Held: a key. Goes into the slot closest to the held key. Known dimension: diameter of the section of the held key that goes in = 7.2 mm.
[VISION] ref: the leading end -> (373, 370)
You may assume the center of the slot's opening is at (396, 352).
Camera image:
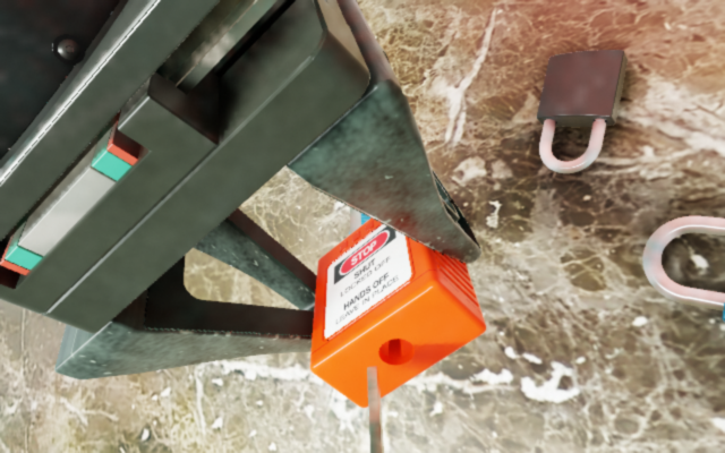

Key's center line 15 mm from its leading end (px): (375, 423)
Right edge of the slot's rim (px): (414, 350)
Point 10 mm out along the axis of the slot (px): (400, 385)
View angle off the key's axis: 42.5°

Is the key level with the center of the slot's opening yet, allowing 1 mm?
No
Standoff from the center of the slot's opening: 0.005 m
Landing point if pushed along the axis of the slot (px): (372, 352)
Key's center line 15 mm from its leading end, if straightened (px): (376, 426)

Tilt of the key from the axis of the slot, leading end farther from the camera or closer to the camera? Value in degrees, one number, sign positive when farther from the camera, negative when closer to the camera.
4.0

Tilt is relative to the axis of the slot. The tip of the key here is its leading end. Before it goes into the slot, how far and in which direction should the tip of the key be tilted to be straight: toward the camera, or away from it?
4.0° toward the camera
